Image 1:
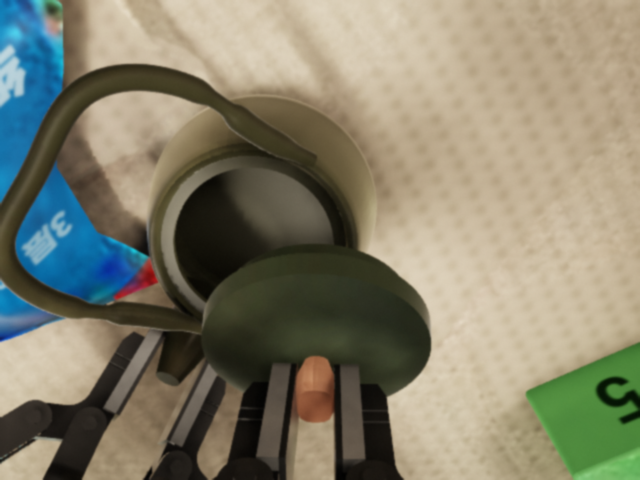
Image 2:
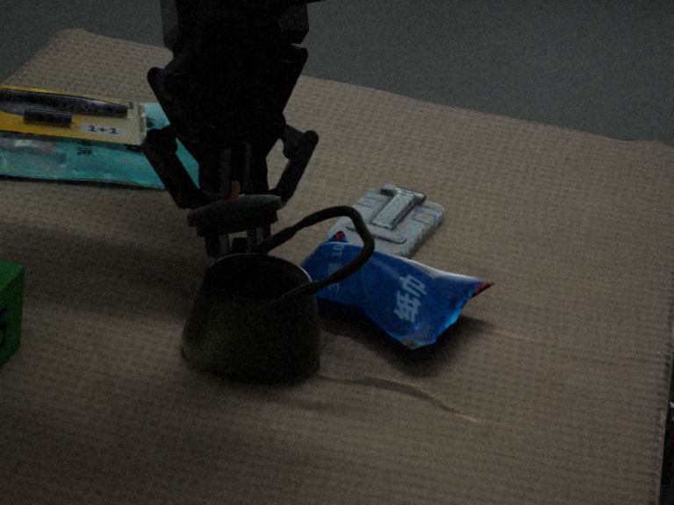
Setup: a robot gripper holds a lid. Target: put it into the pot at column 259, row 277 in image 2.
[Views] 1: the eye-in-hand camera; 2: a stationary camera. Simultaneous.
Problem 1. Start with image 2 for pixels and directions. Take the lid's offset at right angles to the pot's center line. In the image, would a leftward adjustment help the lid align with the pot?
No
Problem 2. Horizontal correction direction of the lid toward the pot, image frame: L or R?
R
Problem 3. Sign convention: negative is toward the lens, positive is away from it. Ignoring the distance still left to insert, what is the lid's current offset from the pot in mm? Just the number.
-14.7
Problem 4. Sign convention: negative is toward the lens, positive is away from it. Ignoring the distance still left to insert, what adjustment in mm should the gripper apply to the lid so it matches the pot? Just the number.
14.7
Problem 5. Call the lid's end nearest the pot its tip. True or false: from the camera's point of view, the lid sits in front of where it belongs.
True
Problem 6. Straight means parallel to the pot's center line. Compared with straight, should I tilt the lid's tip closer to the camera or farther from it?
Farther from the camera.
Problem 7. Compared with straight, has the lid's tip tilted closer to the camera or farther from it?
Closer to the camera.
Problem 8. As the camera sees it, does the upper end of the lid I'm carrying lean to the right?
No
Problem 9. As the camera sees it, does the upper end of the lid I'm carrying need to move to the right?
Yes
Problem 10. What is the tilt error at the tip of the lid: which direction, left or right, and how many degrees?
Right, 18°
